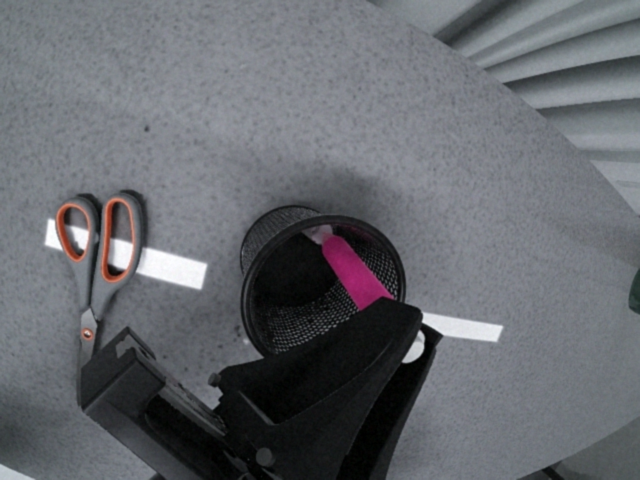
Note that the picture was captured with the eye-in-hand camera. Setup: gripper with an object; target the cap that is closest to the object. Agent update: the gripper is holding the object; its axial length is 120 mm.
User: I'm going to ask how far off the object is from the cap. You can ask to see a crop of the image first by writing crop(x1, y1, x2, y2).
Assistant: crop(260, 190, 360, 290)
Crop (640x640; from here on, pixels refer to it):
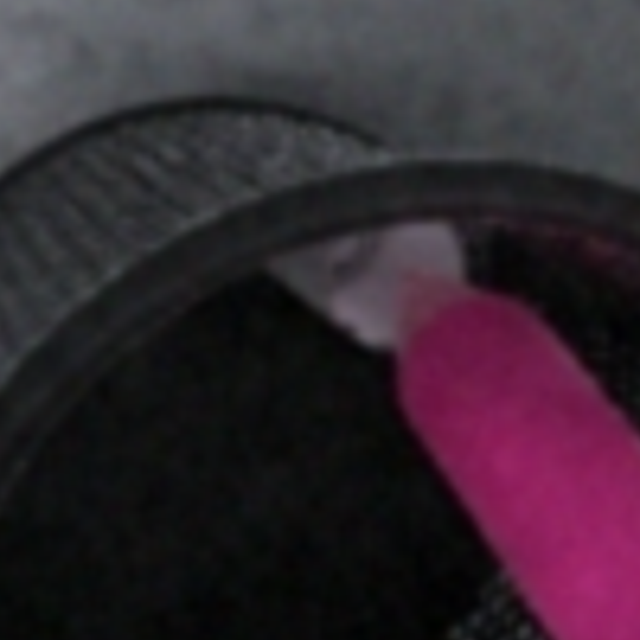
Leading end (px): (409, 280)
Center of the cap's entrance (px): (398, 275)
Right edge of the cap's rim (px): (462, 272)
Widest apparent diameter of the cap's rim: 135 px
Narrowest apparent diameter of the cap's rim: 126 px
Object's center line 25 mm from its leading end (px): (482, 379)
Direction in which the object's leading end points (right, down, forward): [-0.27, -0.39, 0.88]
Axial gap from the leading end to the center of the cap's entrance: 0.40 cm
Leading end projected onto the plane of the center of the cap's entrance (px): (398, 273)

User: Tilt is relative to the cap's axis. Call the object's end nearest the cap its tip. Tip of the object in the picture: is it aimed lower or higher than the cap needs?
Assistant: higher

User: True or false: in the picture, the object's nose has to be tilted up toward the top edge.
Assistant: False

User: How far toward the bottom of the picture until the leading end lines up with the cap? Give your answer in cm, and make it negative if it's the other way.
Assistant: 0.02
